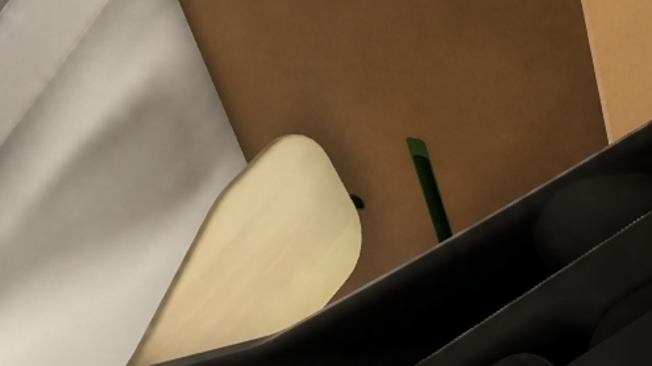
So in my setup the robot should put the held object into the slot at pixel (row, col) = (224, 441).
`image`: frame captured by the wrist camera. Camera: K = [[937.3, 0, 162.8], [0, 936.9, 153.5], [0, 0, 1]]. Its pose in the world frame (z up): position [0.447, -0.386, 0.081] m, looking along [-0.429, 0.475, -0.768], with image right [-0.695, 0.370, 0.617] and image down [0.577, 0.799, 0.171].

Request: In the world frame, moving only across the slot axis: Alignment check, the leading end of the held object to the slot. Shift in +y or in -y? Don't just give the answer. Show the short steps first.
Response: Move right ≈ 17.4 mm, along [0.00, 0.71, 0.70]
Move away from the camera ≈ -2.6 mm, along [0.00, 0.70, -0.71]
y: 17.4 × 0.71 + -2.6 × 0.7 = 10.5 mm
Answer: +y
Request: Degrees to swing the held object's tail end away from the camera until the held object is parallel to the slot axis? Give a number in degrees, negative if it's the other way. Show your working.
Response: If it were straight, the held object would be seen about 58° from end-on
It's seen about 53° from end-on
Its tail end leans 58 - 53 = 5° toward the camera, so its leading end points away from the camera
Answer: 5
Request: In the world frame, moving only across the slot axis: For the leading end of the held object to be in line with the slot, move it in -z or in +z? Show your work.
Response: Move right ≈ 17.4 mm, along [0.00, 0.71, 0.70]
Move away from the camera ≈ -2.6 mm, along [0.00, 0.70, -0.71]
z: 17.4 × 0.7 + -2.6 × -0.71 = 14.0 mm
Answer: +z
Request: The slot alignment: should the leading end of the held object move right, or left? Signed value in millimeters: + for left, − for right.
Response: -17.4
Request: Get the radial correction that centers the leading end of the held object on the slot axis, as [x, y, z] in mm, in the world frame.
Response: [0.0, 10.6, 14.1]
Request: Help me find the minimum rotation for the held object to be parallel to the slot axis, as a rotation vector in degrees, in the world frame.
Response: [0, 6, 1]
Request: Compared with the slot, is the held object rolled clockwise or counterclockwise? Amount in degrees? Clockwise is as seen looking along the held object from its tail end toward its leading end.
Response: Counterclockwise, 11°
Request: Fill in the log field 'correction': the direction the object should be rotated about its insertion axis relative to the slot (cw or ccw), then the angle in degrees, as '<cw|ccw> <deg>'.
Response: cw 11
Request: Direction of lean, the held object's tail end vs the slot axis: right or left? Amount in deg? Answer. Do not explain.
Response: Right, 3°
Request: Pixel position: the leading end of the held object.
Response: [338, 180]
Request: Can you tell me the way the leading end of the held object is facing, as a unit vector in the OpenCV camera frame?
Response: [0.64, -0.58, 0.51]
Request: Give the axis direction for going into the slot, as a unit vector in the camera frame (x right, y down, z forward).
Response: [0.69, -0.58, 0.43]
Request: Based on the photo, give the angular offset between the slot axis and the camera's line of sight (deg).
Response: 56°
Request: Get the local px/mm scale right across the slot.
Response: 6.1
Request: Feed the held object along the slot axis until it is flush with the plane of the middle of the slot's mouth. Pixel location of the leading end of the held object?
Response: [359, 159]
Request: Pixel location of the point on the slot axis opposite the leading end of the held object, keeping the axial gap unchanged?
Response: [420, 246]
